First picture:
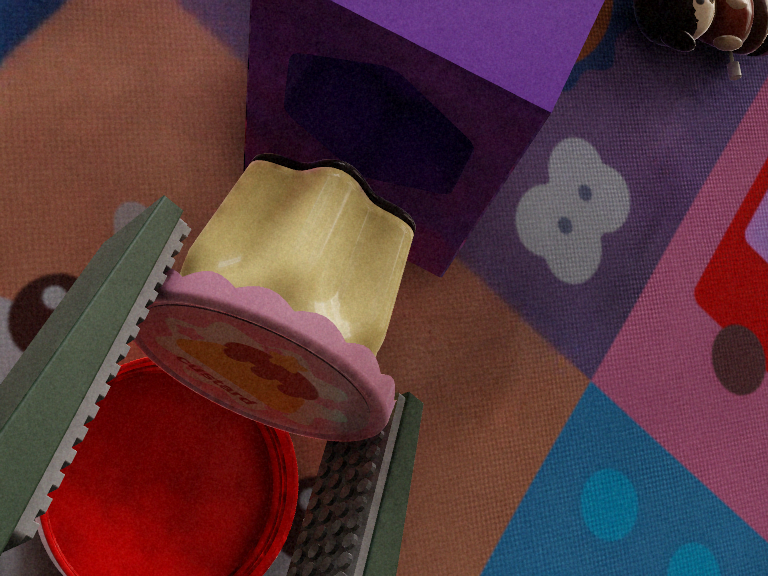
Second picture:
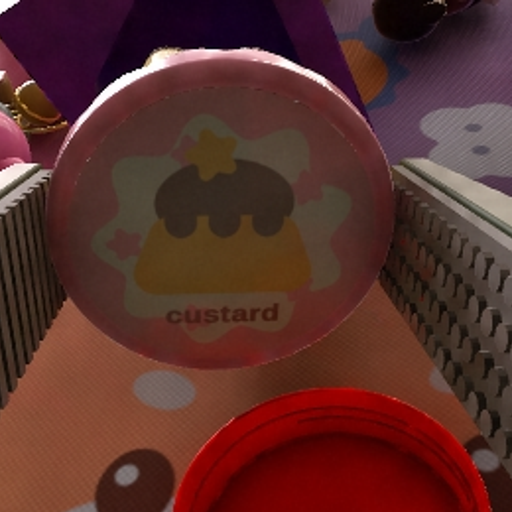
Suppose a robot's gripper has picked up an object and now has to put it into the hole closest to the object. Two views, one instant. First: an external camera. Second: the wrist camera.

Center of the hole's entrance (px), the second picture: [203, 89]
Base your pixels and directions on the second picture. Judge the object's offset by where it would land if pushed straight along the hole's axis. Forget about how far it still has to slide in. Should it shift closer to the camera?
No
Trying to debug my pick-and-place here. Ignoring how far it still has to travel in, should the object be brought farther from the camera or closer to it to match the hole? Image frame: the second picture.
Farther
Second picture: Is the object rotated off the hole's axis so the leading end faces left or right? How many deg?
Left, 1°
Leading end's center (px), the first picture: [330, 208]
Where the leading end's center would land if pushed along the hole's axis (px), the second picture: [203, 86]
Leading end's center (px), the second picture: [208, 138]
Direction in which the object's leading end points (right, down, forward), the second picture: [-0.09, -0.65, 0.76]
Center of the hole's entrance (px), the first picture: [374, 127]
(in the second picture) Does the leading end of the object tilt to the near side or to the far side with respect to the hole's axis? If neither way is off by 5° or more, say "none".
Far side
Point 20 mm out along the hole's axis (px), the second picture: [208, 133]
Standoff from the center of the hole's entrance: 23.3 mm
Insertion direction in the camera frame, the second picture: [-0.08, -0.74, 0.66]
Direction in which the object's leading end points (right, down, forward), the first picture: [0.34, -0.82, 0.46]
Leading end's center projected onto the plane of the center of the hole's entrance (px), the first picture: [376, 127]
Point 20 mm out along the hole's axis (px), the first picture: [335, 197]
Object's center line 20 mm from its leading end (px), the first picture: [296, 282]
